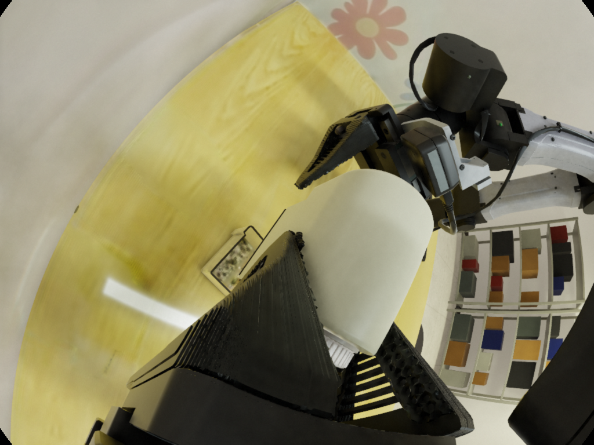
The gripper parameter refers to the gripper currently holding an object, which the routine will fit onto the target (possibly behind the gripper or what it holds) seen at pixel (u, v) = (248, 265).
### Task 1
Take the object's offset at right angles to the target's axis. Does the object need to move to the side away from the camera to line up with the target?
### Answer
Yes
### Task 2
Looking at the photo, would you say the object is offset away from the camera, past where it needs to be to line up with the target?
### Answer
No
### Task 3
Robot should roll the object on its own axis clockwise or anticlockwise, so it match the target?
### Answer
clockwise
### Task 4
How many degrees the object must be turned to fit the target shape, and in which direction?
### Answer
9° clockwise
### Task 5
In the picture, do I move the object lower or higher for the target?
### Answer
Move it lower in the picture.
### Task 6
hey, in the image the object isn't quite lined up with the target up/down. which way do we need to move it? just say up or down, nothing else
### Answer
down
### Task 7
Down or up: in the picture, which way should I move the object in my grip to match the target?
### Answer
down
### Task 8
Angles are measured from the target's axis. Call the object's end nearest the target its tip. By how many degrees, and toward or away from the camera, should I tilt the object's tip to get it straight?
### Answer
13 degrees, toward the camera.
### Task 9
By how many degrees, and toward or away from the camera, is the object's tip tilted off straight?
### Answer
13 degrees, away from the camera.
